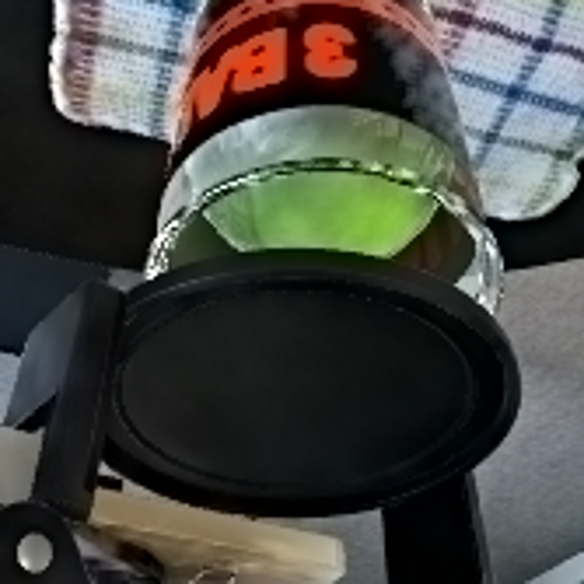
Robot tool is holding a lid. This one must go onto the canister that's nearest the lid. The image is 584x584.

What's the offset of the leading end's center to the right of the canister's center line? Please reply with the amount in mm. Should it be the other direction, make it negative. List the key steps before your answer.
Leading end at (295, 395), canister at (323, 304)
Gap along the axis ≈ 22.6 mm
Pushed straight on, it lands at (295, 302)
Its miss has a component of 28.5 px to the left
Scale that way ≈ 4.79 px/mm
Offset = 28.5 / 4.79 = 5.9 mm
Final answer: -5.9
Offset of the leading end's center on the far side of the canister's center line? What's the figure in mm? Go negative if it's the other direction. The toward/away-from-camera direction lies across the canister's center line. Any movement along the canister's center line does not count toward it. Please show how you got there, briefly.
Leading end at (295, 395), canister at (323, 304)
Gap along the axis ≈ 22.6 mm
Pushed straight on, it lands at (295, 302)
Its miss has a component of 2.4 px nearer to the camera
Scale that way ≈ 3.08 px/mm
Offset = 2.4 / 3.08 = 0.8 mm
Final answer: -0.8
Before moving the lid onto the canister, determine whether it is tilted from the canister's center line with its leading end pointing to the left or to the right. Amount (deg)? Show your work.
Leading end at (295, 395)
10 mm back along its center line: (295, 444)
If it were straight, that would be at (295, 444)
The difference has a component of 0.0 px to the right
At about 5.64 px/mm, that's 0.0 / 5.64 = 0.0 mm
Its rear end leans asin(0.0 / 10) = 0° that way
Final answer: 0°
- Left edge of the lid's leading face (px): (76, 400)
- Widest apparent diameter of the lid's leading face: 445 px
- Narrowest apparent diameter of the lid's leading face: 254 px
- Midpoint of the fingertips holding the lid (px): (283, 357)
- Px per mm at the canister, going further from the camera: 3.1
